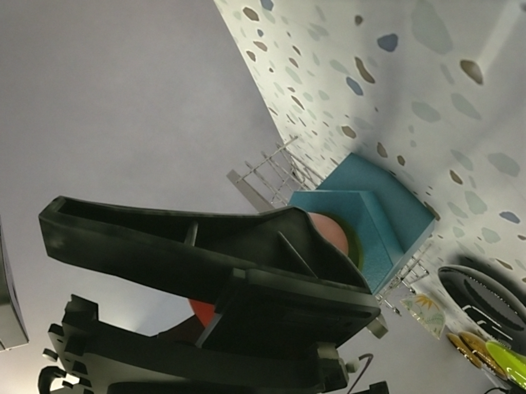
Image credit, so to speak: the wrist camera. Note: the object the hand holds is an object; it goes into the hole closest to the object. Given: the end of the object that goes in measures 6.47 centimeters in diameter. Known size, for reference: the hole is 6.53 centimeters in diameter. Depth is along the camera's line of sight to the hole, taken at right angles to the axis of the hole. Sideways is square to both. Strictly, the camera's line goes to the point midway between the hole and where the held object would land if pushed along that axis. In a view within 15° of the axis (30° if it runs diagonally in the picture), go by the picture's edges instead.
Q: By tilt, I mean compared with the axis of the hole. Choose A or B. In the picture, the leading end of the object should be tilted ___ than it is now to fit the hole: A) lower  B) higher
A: A
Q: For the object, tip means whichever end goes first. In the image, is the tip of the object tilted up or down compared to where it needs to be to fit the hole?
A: up
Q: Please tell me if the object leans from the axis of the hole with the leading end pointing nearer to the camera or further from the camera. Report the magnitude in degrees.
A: Further, 1 degree
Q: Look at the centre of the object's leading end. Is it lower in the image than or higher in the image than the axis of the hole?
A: Higher
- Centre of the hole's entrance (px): [322, 255]
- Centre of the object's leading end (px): [319, 245]
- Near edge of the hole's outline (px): [355, 241]
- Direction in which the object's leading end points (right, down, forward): [0.64, -0.10, 0.76]
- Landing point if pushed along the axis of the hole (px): [321, 245]
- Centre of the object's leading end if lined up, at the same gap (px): [320, 256]
